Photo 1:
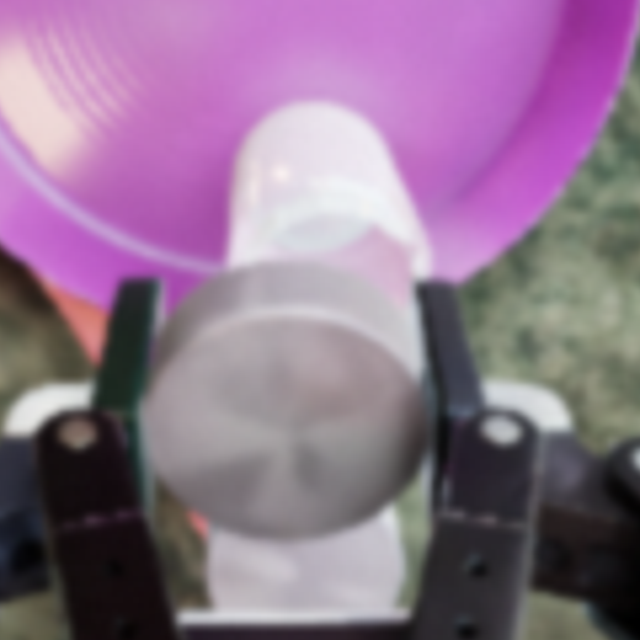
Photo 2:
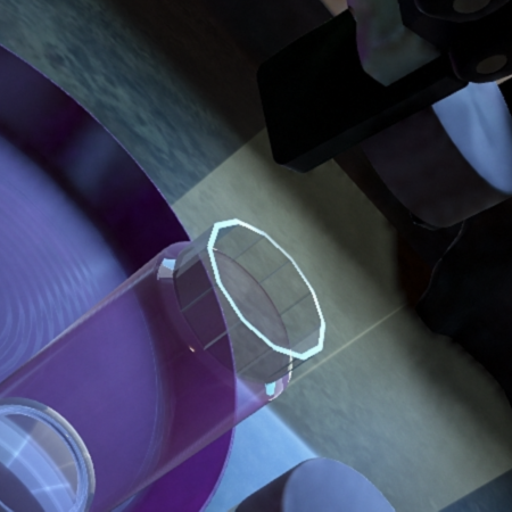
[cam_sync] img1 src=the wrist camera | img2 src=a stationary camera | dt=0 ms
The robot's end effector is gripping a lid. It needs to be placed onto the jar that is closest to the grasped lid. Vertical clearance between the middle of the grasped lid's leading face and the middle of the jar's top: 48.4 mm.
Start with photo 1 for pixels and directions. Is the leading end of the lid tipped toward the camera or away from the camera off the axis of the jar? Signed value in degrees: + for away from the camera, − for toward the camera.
-11

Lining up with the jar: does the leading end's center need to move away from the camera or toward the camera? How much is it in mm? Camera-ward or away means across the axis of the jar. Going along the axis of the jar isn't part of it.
Away, 6 mm

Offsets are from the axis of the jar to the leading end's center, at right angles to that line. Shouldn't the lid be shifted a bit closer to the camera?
No
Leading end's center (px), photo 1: (286, 375)
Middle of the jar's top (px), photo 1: (333, 295)
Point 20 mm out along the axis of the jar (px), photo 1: (340, 333)
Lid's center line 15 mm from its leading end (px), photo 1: (287, 434)
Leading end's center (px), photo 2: (403, 128)
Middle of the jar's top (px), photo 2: (269, 287)
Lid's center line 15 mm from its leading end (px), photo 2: (467, 93)
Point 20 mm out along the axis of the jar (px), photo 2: (335, 237)
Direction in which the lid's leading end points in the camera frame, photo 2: [-0.80, 0.40, 0.46]
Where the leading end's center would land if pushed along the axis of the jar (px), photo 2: (232, 262)
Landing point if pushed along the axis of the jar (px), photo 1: (280, 274)
